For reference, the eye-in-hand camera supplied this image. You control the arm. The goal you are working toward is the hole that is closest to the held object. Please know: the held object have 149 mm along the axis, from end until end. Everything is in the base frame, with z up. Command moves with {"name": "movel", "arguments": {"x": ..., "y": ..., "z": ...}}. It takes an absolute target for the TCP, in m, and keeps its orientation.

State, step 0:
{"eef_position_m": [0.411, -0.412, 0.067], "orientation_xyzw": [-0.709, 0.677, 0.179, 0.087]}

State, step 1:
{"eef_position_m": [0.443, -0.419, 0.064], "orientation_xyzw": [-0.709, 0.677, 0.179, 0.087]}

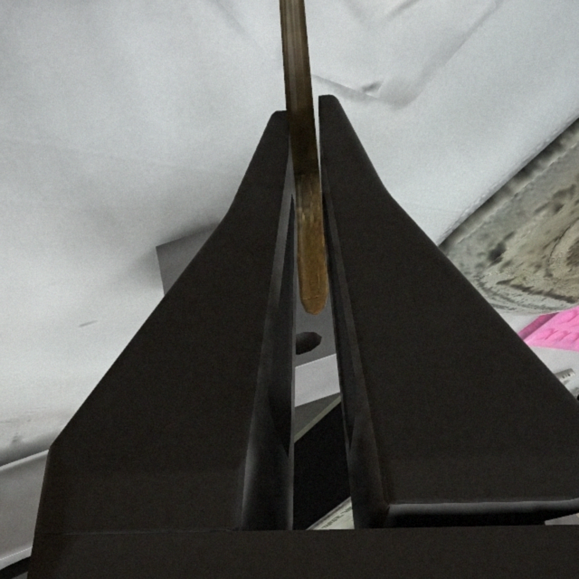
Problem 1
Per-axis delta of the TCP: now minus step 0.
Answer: [0.032, -0.007, -0.003]
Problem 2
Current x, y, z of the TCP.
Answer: [0.443, -0.419, 0.064]
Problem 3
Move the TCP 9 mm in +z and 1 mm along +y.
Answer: {"name": "movel", "arguments": {"x": 0.443, "y": -0.418, "z": 0.073}}
